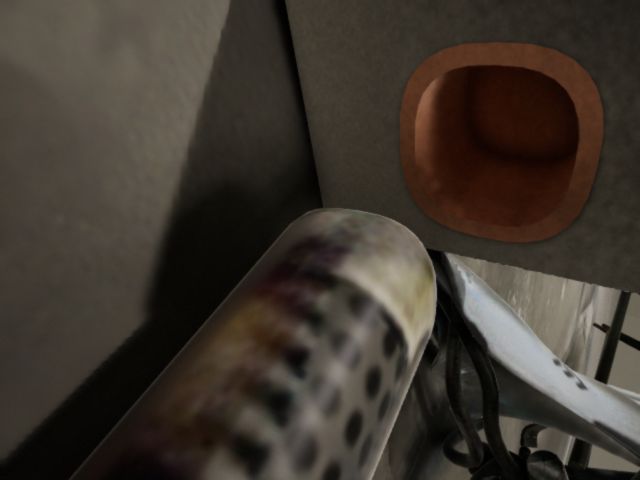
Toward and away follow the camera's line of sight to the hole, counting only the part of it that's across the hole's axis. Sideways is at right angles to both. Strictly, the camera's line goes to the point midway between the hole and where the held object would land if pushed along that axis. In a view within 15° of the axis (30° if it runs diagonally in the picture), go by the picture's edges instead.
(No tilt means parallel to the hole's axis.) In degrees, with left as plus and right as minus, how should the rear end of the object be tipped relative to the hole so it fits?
+6°
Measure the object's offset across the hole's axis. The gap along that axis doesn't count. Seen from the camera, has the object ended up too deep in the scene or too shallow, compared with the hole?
Too deep
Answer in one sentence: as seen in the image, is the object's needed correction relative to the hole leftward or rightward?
Its needed correction is rightward.
